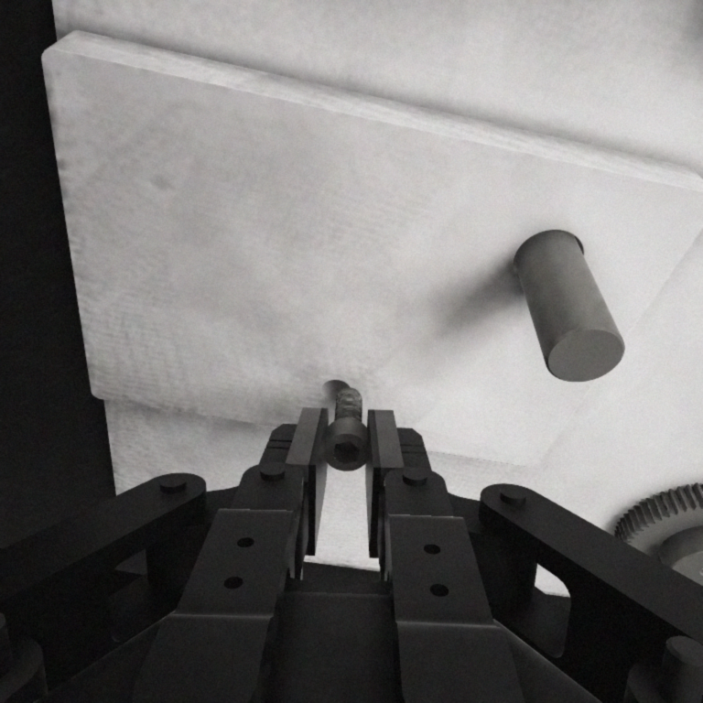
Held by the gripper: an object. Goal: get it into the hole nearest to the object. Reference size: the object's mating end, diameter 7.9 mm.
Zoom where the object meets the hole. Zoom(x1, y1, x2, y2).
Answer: zoom(260, 350, 420, 510)
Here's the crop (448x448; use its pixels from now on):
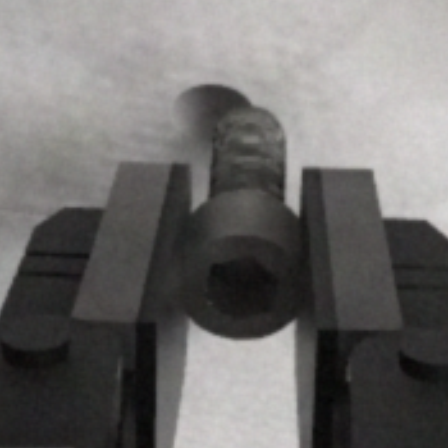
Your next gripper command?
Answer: Swing the object's tail end 16° away from the camera, pivoting on its leading end. Shift the object 0.0043 m left. Then push it straight in.
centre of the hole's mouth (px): (212, 114)
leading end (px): (250, 137)
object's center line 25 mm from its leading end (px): (242, 271)
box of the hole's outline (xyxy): [172, 85, 253, 142]
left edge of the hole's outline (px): (171, 112)
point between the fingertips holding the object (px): (242, 287)
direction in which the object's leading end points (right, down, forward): [0.03, -0.44, 0.90]
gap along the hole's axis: 0.0028 m
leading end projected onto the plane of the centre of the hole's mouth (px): (251, 118)
